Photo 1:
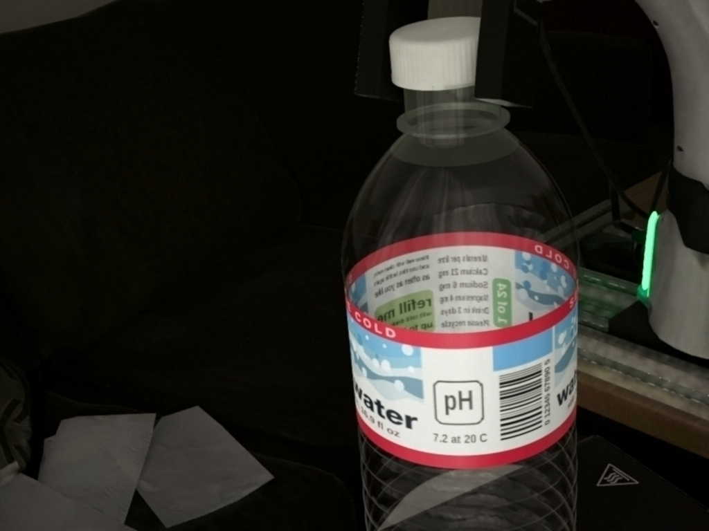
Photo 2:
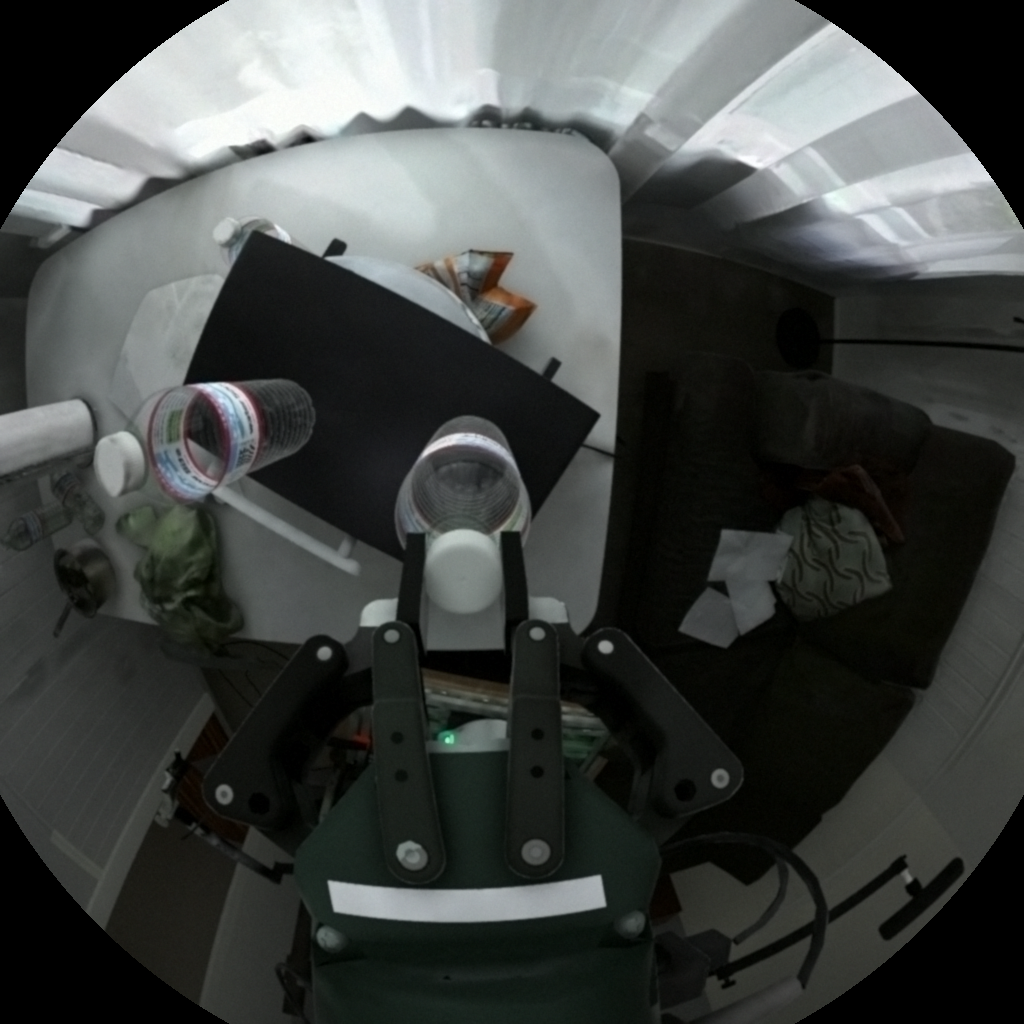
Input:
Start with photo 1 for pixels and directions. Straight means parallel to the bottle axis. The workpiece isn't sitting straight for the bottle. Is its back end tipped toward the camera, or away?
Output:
Toward

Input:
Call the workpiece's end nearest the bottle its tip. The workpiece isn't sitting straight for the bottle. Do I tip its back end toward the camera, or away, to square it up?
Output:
Away

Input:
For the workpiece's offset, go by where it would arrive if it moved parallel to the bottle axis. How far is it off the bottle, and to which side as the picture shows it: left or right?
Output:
1 mm to the left

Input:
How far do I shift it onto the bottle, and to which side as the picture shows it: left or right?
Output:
1 mm to the right

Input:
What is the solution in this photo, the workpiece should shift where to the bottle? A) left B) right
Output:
B

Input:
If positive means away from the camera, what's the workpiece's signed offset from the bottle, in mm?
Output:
+2 mm
